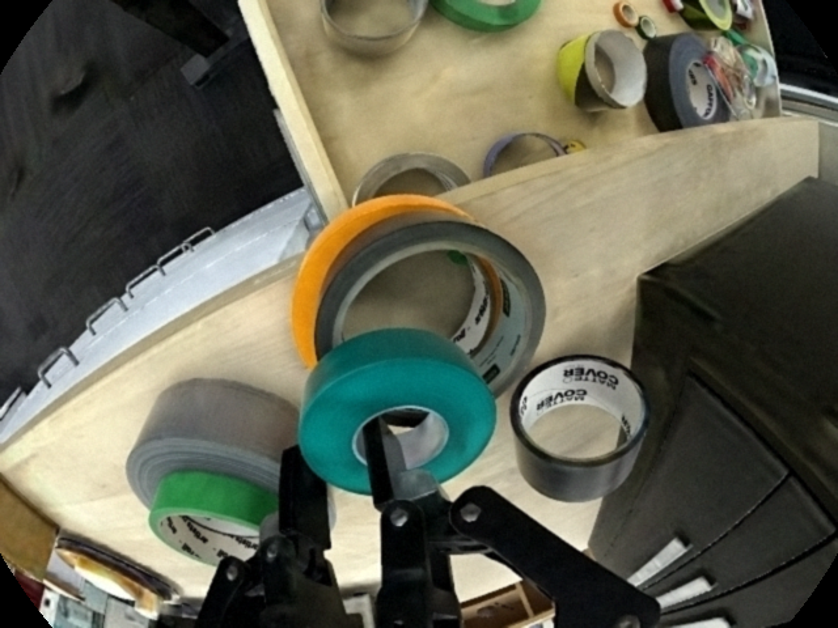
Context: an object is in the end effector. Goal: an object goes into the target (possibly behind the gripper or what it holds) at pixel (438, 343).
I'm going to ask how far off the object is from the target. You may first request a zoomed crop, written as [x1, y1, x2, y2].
[160, 198, 590, 628]
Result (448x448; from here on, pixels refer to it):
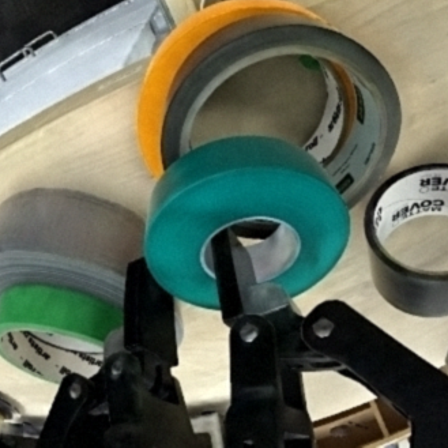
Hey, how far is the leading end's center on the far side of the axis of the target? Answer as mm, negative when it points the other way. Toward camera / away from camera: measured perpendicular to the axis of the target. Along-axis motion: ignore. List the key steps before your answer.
Leading end at (242, 217), target at (289, 151)
Gap along the axis ≈ 7.0 mm
Pushed straight in, it lands at (240, 205)
Its miss has a component of 35.8 px away from the camera
Scale that way ≈ 2.0 px/mm
Offset = 35.8 / 2.0 = 17.9 mm
So: +17.9
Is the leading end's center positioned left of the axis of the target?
Yes
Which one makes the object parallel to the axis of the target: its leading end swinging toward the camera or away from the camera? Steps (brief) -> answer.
If it were straight, the object would be seen about 45° from end-on
It's seen about 42° from end-on
Its tail end leans 45 - 42 = 3° toward the camera, so its leading end points away from the camera
So: Toward
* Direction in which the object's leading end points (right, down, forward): [-0.21, -0.43, 0.88]
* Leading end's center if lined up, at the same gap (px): (294, 162)
